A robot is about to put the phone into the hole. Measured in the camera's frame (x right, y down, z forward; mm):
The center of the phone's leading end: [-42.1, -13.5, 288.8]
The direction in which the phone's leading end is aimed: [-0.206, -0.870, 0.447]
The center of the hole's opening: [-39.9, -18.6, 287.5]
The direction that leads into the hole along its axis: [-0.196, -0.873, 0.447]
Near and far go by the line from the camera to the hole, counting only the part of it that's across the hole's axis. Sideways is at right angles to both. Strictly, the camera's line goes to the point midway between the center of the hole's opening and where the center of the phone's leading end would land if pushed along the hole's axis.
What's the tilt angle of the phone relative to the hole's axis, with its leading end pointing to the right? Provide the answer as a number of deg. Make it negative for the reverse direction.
-0.6

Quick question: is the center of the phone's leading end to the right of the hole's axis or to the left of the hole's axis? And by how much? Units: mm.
2.7 mm left

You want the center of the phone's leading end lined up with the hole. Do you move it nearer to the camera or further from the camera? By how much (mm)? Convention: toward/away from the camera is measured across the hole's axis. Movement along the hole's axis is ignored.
3.6 mm nearer
